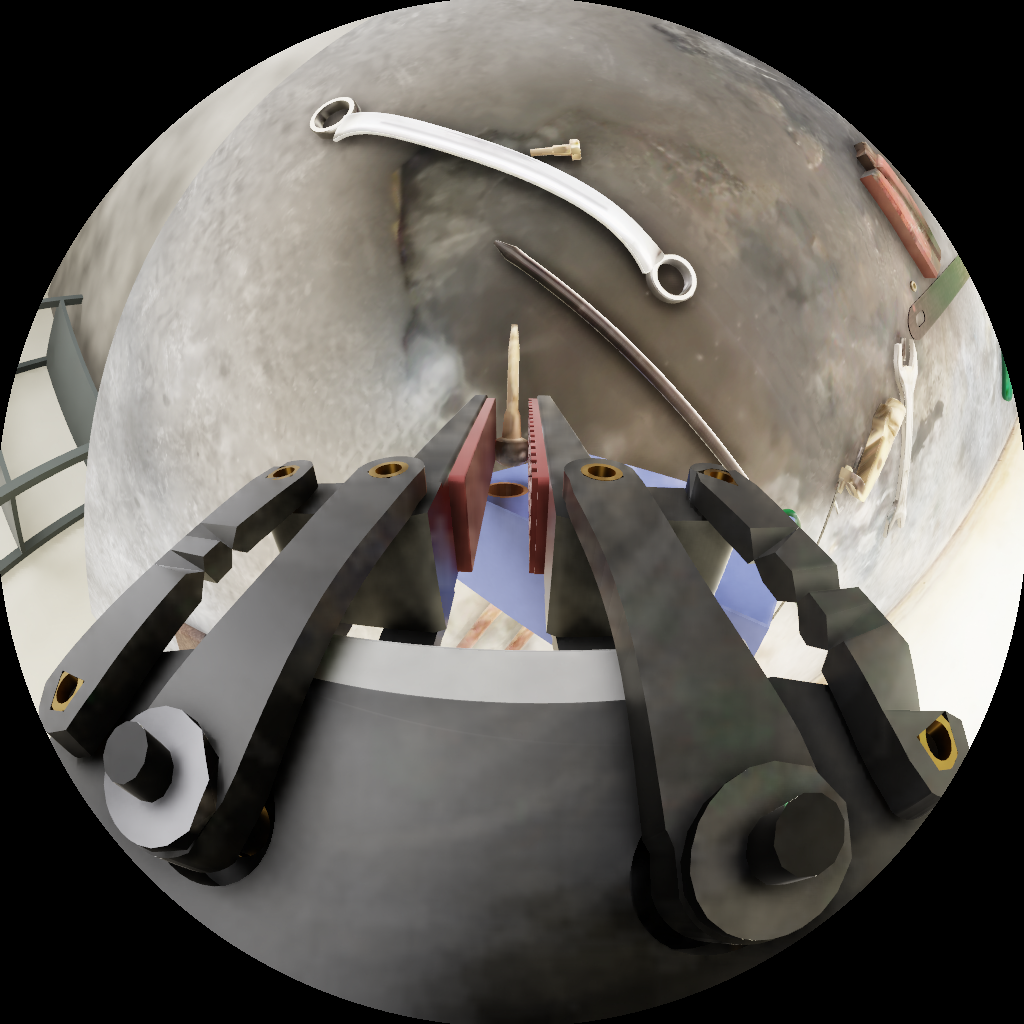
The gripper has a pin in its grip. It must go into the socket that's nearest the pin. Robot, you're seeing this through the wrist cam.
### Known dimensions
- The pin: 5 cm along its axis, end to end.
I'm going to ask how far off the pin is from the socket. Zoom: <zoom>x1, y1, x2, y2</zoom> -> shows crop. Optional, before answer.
<zoom>380, 330, 610, 560</zoom>
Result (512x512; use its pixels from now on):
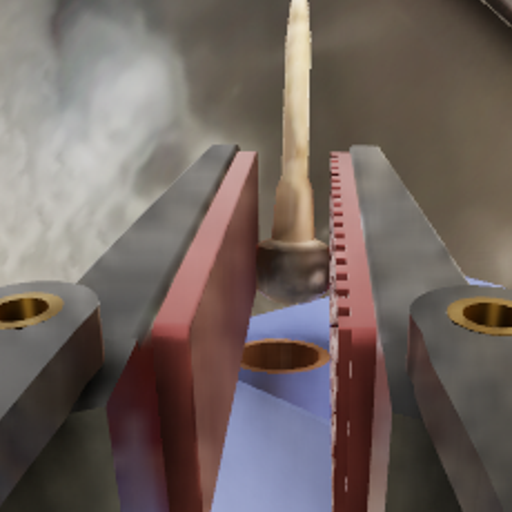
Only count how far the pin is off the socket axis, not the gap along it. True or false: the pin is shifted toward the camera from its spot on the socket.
False
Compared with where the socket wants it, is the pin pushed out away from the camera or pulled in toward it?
Pushed out
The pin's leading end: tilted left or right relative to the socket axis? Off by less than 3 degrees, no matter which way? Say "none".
none
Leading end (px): (291, 299)
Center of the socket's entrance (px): (278, 355)
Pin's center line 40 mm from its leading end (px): (298, 48)
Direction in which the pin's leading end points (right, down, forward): [-0.03, 0.92, 0.40]
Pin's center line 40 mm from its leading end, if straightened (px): (295, 48)
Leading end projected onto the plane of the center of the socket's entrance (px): (291, 349)
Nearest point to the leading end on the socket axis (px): (278, 304)
